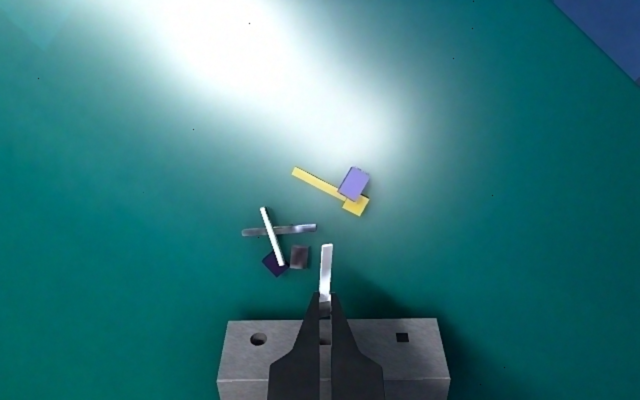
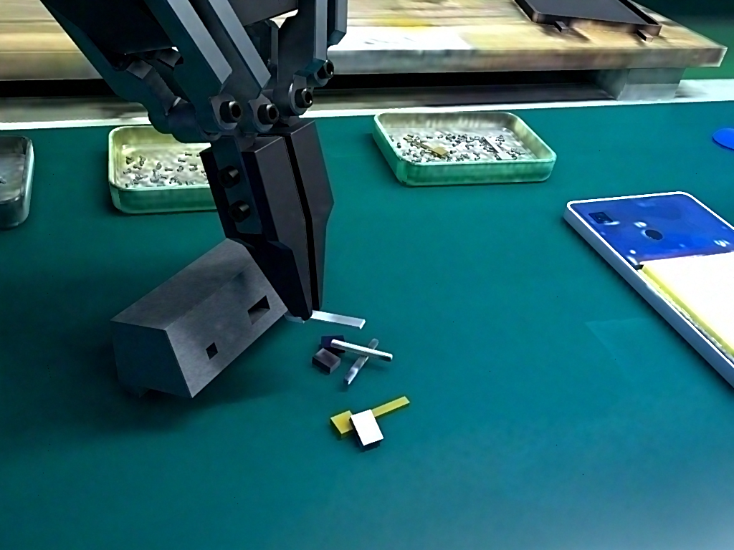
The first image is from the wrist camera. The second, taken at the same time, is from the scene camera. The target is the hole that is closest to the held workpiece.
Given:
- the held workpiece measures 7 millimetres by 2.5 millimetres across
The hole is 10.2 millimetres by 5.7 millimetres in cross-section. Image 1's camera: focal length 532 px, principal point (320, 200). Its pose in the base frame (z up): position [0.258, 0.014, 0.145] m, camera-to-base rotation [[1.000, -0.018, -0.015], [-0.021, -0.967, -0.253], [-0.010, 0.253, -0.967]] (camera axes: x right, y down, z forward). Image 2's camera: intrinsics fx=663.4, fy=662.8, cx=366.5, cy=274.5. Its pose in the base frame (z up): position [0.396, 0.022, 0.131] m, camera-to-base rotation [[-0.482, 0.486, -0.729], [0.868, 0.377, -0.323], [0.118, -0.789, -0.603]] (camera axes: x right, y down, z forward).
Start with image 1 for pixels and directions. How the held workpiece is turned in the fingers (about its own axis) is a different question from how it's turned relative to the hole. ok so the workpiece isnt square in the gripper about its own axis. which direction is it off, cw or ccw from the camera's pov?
ccw
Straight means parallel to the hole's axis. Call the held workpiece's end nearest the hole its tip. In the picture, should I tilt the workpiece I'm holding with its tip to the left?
No
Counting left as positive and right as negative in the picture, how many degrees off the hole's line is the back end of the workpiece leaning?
-4°
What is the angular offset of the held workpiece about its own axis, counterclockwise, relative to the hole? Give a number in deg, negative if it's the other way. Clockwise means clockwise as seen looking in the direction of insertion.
16
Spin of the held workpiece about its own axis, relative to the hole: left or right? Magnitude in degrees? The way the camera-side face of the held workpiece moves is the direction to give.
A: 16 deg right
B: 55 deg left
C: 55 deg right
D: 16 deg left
A
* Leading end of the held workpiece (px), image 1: (323, 313)
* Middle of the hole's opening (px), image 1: (330, 338)
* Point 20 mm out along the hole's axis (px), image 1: (329, 295)
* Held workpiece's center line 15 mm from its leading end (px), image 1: (325, 279)
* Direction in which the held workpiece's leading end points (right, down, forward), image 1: [-0.04, 0.82, 0.58]
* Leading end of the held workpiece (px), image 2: (291, 309)
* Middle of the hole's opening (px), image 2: (259, 309)
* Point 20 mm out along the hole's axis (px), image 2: (307, 316)
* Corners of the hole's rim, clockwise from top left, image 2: (247, 310), (266, 294), (270, 309), (252, 325)
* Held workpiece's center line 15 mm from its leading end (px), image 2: (327, 316)
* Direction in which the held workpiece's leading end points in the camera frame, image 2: [-0.82, -0.11, 0.56]
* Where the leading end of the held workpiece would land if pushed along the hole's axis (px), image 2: (262, 305)
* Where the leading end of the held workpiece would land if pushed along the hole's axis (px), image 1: (324, 339)
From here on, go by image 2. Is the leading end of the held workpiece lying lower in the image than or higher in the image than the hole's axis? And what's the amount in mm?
1.5 mm higher
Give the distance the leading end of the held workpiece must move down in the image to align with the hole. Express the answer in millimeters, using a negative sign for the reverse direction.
1.5
